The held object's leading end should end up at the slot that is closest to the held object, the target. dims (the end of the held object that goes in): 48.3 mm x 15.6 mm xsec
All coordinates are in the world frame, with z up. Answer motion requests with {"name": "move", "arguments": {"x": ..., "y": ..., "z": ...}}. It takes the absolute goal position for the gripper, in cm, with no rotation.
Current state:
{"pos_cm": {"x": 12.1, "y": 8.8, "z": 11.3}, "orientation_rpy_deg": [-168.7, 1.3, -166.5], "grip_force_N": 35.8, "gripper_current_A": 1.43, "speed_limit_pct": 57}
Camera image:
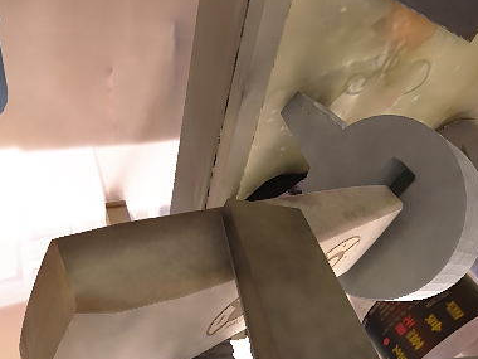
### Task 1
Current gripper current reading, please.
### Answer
1.43 A

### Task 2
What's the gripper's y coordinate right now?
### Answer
8.8 cm
